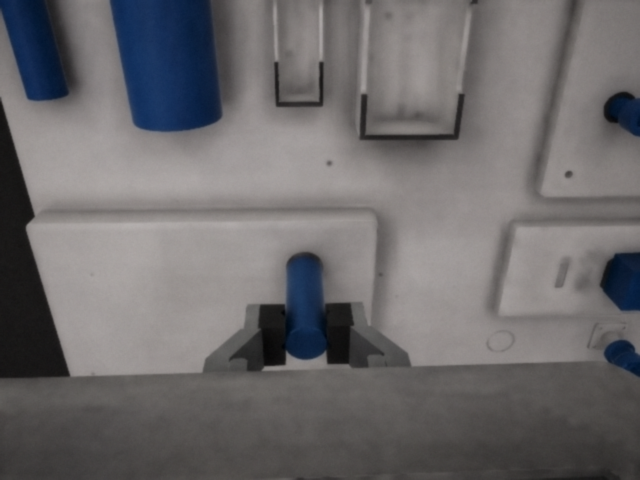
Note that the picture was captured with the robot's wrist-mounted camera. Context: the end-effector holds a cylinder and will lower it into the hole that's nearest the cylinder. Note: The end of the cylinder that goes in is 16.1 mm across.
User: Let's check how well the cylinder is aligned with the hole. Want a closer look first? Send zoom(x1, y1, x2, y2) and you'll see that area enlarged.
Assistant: zoom(240, 210, 390, 360)
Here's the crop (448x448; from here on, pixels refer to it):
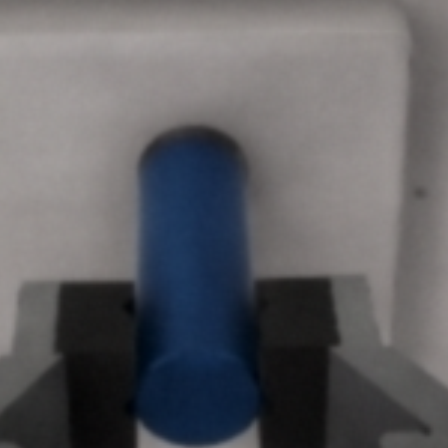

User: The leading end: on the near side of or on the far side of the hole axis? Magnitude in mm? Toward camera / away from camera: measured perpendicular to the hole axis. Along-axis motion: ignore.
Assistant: near side, 0.1 mm

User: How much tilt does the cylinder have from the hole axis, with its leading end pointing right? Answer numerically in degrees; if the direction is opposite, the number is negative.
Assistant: 0

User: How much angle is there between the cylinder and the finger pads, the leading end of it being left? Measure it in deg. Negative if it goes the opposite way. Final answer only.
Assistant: 0
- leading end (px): (191, 180)
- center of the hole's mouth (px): (193, 173)
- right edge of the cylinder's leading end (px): (245, 178)
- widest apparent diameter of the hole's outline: 111 px
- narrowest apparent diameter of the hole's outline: 93 px
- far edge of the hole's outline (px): (194, 220)
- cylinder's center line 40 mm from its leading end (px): (197, 352)
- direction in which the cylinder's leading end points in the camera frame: [-0.05, -0.50, 0.86]
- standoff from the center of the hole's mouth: 2.0 mm
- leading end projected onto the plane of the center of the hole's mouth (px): (191, 173)
